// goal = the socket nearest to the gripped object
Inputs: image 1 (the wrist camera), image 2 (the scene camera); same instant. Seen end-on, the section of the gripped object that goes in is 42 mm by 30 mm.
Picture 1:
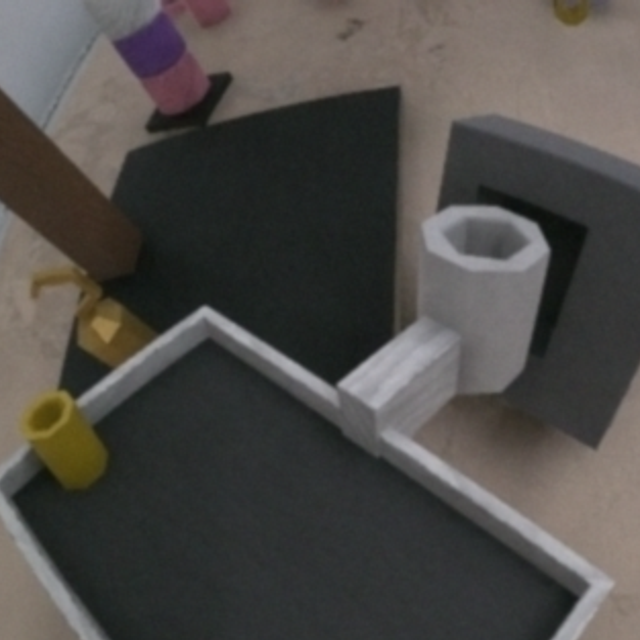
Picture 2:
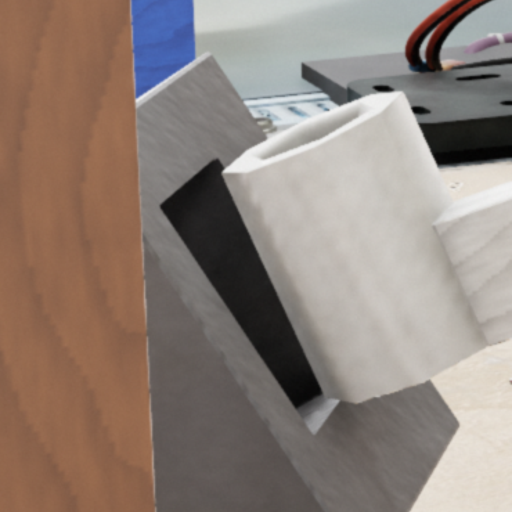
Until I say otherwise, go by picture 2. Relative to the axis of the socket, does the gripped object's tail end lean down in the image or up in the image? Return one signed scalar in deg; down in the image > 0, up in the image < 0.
11
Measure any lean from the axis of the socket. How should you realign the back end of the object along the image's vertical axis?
Tilt it up
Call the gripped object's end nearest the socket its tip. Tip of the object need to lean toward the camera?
Yes
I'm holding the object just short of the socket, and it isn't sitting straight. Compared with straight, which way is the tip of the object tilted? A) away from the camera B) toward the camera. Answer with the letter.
A
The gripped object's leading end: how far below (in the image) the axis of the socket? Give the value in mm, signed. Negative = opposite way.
-0.7
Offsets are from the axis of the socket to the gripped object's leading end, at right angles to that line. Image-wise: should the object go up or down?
Down
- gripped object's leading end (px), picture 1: (506, 277)
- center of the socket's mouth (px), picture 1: (513, 273)
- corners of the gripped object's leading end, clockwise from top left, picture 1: (491, 203), (542, 225), (518, 343), (477, 320)
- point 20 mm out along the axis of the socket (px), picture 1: (483, 296)
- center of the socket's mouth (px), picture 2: (263, 291)
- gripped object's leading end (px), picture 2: (286, 273)
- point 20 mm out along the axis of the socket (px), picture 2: (359, 233)
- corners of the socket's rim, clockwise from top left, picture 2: (158, 205), (216, 156), (361, 371), (313, 436)
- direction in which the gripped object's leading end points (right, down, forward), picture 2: [-0.79, 0.31, 0.53]
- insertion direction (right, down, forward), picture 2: [-0.74, 0.50, 0.45]
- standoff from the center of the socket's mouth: 5.2 mm
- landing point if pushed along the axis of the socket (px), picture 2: (261, 288)
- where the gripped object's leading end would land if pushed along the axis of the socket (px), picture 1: (514, 271)
